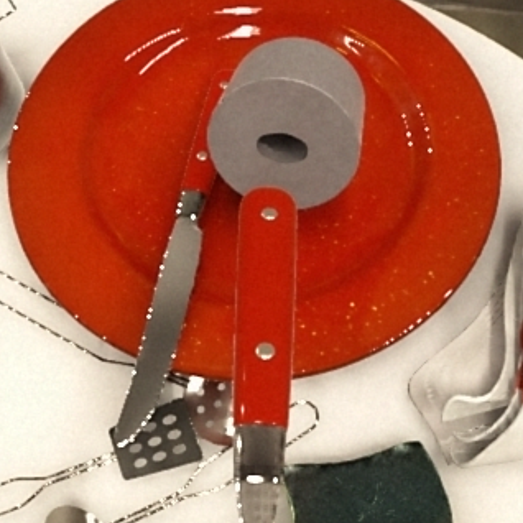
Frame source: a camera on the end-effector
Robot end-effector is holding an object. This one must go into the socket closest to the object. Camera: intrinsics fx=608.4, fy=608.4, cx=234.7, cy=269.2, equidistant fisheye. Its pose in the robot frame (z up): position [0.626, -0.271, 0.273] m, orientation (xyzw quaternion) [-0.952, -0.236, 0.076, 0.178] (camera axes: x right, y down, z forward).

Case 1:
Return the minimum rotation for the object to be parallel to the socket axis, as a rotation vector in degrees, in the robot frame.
[-4, -5, -9]
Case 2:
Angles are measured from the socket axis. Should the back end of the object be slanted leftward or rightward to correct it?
It should be slanted leftward.
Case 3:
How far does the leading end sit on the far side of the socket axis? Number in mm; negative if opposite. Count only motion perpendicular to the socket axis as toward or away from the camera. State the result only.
-4.5
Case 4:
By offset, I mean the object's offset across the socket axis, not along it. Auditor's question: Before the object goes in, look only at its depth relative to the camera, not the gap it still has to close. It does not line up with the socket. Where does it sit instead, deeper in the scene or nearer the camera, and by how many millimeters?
Nearer the camera, 4.5 mm
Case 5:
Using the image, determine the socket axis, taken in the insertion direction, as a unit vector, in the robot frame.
[-0.25, 0.87, -0.42]
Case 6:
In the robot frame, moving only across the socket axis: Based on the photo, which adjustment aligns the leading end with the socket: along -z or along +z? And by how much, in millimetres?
4.0 mm -z
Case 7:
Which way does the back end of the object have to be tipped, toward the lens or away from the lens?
Toward the lens
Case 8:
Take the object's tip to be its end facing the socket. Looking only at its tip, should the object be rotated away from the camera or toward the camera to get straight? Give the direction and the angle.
Away from the camera, 4°
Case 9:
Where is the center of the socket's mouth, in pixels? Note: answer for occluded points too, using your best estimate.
[282, 148]
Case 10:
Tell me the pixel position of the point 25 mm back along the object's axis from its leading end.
[267, 244]
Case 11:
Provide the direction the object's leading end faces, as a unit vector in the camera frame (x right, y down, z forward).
[0.06, -0.76, 0.65]
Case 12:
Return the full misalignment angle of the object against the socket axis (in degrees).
11
